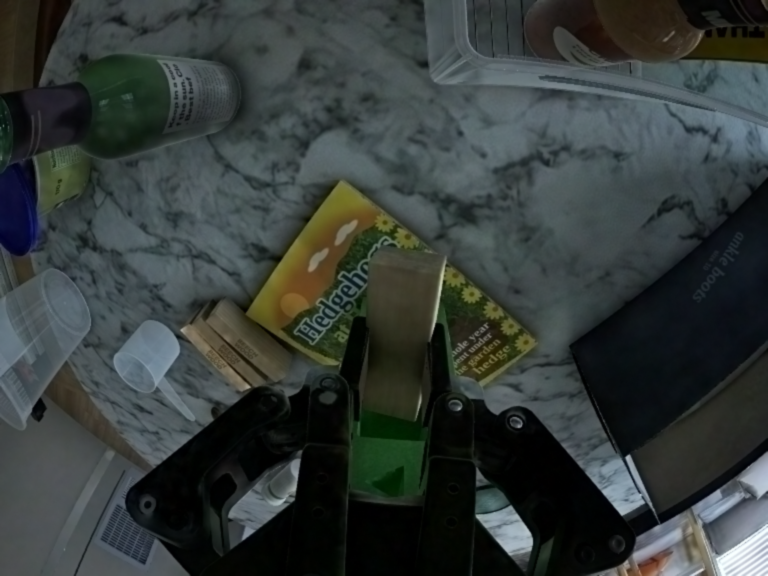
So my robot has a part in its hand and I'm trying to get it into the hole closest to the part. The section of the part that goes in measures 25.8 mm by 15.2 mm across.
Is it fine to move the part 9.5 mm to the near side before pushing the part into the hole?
No. Twist the part 14 deg counterclockwise, as seen from its tail end. Then make that move, and guide it straight in.
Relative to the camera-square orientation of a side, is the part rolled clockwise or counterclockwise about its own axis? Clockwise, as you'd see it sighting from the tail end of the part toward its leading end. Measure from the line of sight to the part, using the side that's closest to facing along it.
Clockwise
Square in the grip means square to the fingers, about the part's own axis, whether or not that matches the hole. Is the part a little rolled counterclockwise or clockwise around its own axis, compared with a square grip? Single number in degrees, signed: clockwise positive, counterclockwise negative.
+13
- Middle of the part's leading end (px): (392, 405)
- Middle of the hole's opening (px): (392, 421)
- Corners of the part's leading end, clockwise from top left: (372, 388), (422, 400), (415, 422), (362, 410)
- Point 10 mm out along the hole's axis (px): (394, 407)
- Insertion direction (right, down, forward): [-0.06, 0.87, 0.49]
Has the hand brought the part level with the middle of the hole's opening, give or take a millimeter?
Yes
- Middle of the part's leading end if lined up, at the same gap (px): (393, 420)
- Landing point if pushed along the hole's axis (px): (392, 406)
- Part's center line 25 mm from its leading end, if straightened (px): (397, 366)
